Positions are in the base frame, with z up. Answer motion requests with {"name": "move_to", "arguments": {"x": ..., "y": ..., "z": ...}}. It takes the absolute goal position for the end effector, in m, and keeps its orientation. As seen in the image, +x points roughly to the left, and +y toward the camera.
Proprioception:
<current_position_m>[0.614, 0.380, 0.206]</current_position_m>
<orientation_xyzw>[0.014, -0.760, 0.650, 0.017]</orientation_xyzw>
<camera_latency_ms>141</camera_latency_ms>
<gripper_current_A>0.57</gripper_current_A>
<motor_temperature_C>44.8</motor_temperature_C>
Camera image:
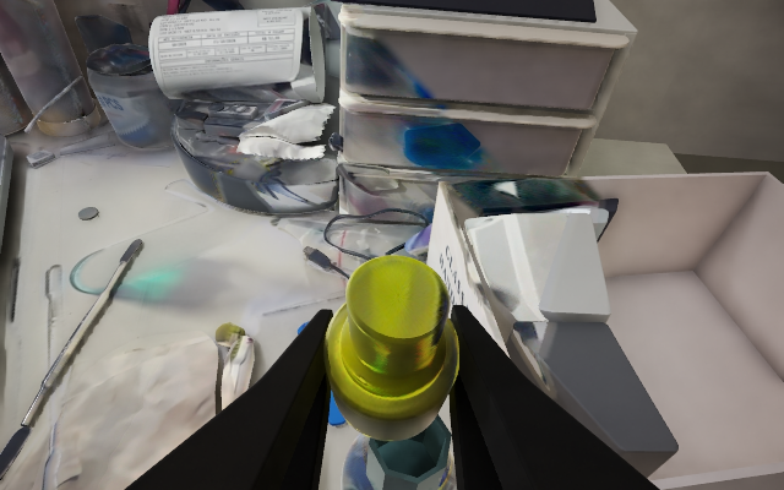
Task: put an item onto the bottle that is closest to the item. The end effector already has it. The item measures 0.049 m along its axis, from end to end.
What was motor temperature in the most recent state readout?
44.8 C
